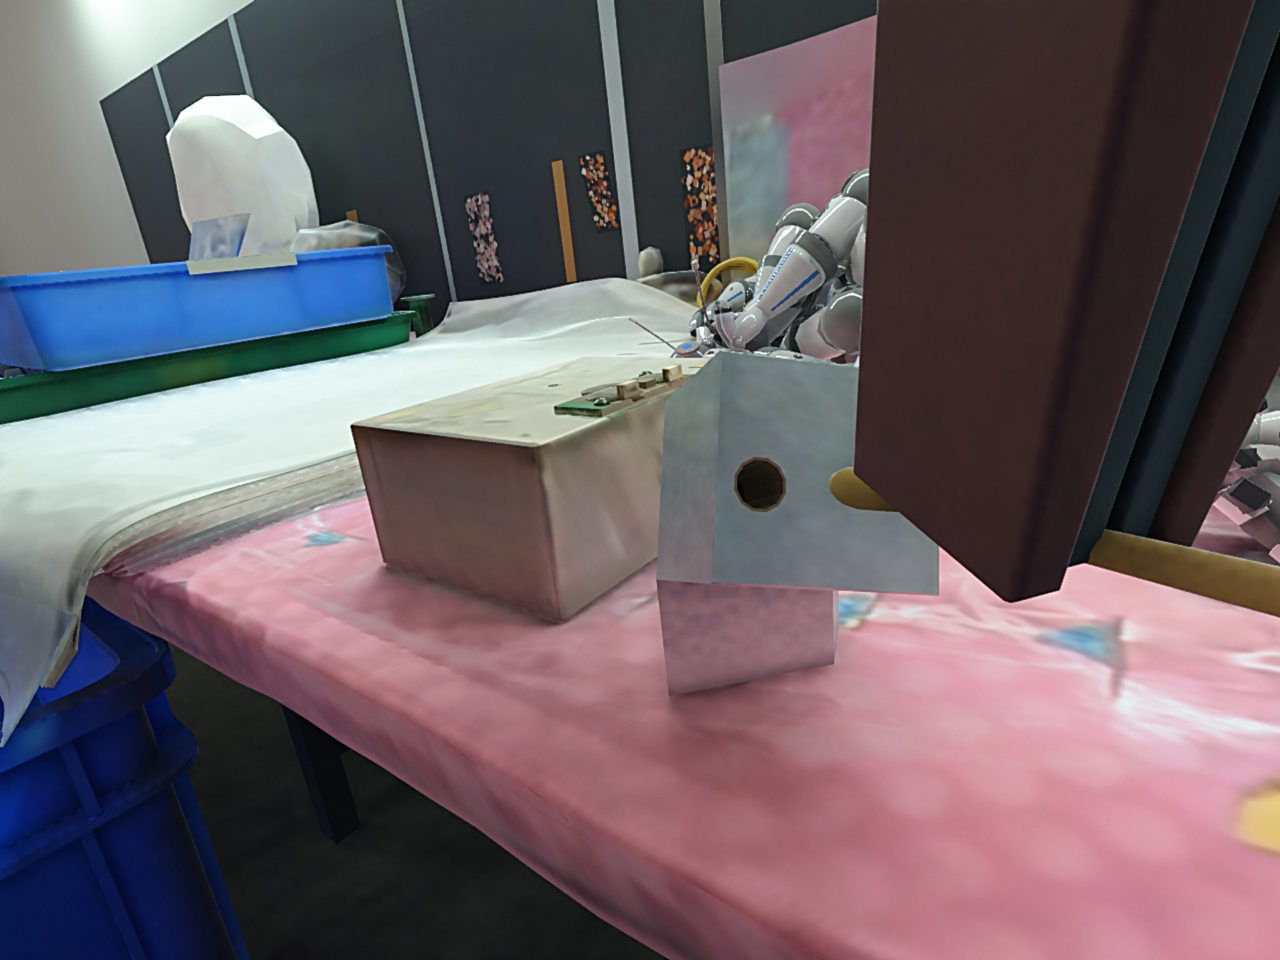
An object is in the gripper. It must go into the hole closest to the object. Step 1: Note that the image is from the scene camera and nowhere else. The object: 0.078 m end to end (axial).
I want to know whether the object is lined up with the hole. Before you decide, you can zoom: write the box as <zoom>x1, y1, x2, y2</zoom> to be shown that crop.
<zoom>660, 330, 970, 640</zoom>
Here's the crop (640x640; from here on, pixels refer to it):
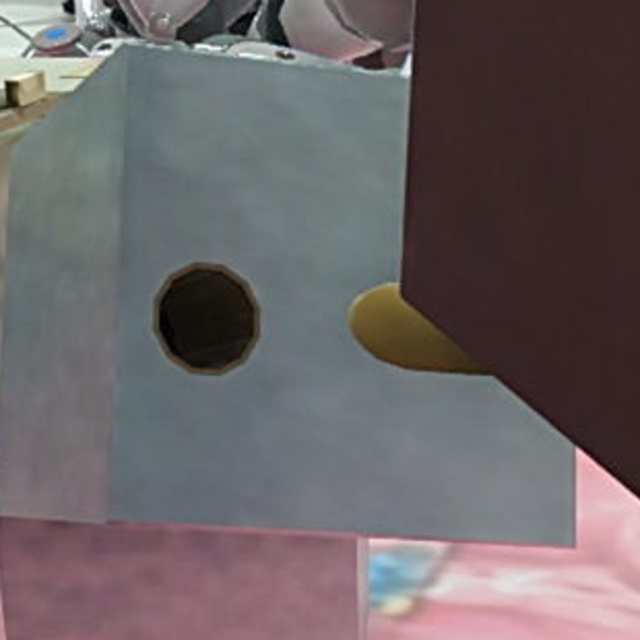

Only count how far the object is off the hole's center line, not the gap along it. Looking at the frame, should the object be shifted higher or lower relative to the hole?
Higher

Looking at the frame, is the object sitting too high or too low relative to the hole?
Too low

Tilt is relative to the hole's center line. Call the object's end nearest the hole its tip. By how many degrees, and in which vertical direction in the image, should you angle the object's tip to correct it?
14° down

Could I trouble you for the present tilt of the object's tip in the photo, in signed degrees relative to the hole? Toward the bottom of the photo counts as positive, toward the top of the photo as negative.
-14°

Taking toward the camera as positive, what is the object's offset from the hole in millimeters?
4.3 mm

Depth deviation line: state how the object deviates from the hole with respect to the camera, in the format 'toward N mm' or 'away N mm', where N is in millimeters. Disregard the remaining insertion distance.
toward 4.3 mm

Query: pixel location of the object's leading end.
(365, 315)

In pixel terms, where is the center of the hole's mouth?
(207, 318)

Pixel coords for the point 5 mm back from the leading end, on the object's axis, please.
(411, 326)

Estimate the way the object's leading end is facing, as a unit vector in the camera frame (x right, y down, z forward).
[-0.25, -0.12, 0.96]

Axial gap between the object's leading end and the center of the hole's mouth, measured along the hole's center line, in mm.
33.8 mm

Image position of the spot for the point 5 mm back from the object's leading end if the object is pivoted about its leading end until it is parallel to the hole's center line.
(407, 305)

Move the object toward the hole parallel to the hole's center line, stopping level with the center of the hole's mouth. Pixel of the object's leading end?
(168, 362)
